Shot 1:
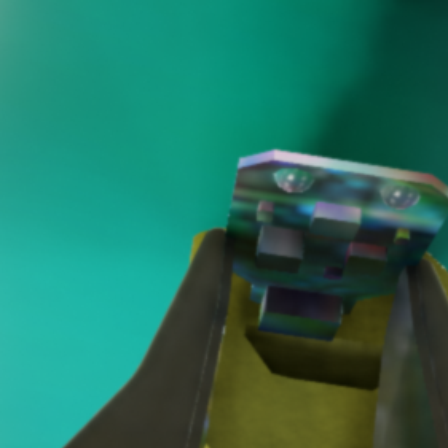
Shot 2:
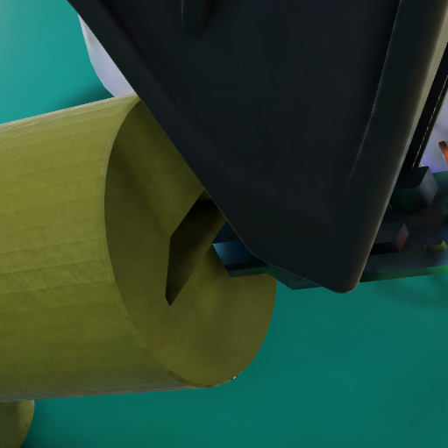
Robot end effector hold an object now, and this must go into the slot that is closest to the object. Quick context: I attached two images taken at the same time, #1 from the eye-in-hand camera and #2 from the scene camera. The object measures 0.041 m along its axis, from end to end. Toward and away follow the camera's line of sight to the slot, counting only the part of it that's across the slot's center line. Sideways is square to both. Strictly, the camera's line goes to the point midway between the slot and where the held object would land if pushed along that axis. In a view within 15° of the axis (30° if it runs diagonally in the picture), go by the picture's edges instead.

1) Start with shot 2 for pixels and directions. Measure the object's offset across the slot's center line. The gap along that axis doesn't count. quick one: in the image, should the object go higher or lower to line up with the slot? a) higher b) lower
a
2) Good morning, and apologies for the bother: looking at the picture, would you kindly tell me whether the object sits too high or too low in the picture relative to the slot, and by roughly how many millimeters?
Too low, by 1.1 mm
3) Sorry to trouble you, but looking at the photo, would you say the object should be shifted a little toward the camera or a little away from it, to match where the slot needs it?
toward
